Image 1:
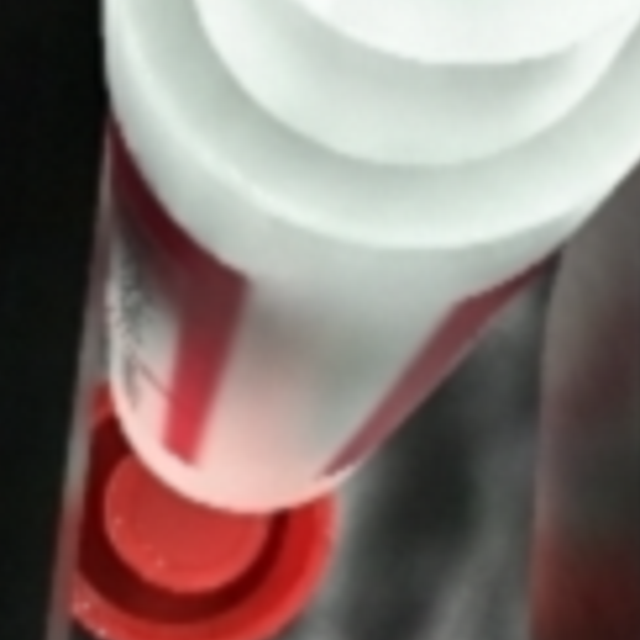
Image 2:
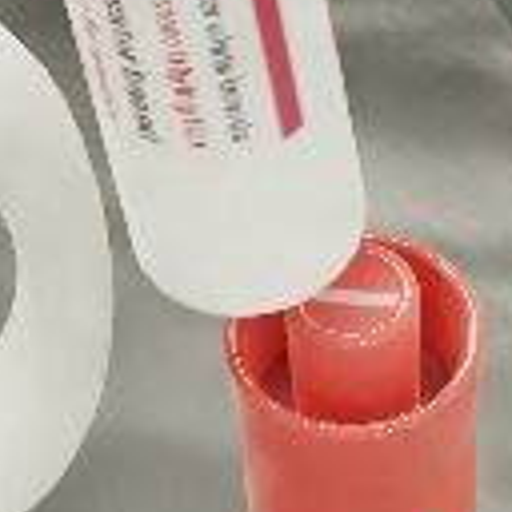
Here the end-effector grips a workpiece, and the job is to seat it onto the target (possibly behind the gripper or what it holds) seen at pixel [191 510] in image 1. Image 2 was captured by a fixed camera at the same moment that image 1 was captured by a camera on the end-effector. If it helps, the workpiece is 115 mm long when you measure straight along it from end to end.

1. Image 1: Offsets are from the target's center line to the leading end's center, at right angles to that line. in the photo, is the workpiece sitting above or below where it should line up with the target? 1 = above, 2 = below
1

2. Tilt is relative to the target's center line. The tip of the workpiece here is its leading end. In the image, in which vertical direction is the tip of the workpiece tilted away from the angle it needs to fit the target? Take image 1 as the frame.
Down

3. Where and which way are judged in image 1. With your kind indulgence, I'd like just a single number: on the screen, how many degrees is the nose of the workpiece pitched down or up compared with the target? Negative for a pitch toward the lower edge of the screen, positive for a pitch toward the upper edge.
-4.7°

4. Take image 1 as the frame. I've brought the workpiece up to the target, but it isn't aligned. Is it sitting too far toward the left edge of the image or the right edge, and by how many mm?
The right edge, 3.5 mm

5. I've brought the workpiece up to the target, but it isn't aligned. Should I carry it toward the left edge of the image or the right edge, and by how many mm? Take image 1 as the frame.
The left edge, 3.5 mm

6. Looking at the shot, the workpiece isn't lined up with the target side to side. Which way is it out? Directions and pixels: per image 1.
Right

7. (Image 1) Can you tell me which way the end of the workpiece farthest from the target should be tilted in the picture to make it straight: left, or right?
Right
